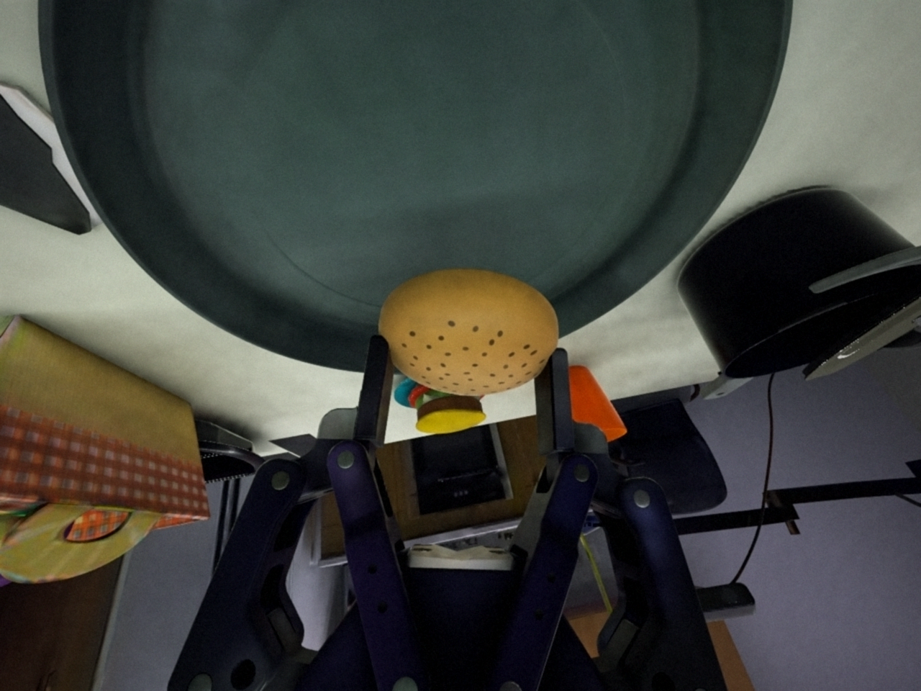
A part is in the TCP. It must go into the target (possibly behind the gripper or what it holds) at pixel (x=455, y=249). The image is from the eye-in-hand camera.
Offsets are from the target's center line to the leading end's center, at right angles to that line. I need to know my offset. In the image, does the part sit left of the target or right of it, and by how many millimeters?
Left of it, 1.9 mm
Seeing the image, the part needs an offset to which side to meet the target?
The right
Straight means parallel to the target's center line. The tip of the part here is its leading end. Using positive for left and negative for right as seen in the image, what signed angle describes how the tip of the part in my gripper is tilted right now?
-14°
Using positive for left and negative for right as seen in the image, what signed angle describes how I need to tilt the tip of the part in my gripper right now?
14°
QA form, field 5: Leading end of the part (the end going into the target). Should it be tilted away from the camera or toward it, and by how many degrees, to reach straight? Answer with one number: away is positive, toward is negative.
-6°
